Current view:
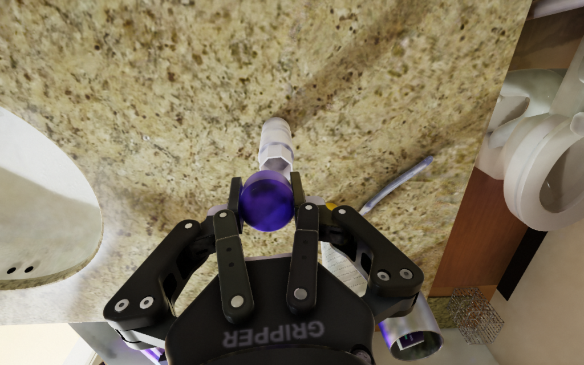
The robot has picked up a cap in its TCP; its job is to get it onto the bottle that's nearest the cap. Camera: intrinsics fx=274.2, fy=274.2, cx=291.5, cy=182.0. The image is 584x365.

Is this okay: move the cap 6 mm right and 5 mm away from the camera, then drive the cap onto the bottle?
Not yet. Tilt the cap's rear end 13.5° away from the camera, pivoting on its leading end. Then make that move, and slide it straight on.
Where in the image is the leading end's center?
(267, 193)
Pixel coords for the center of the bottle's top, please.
(276, 171)
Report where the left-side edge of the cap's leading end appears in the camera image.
(242, 192)
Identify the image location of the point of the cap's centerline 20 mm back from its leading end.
(266, 202)
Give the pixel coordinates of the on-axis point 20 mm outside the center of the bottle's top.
(276, 182)
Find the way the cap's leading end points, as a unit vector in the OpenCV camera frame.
[-0.06, -0.28, 0.96]
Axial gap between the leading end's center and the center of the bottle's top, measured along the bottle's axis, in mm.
47 mm
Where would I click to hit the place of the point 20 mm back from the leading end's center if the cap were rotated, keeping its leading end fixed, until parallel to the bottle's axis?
(266, 209)
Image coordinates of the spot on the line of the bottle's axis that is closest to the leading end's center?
(275, 199)
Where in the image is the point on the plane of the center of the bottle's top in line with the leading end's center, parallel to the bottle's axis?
(269, 165)
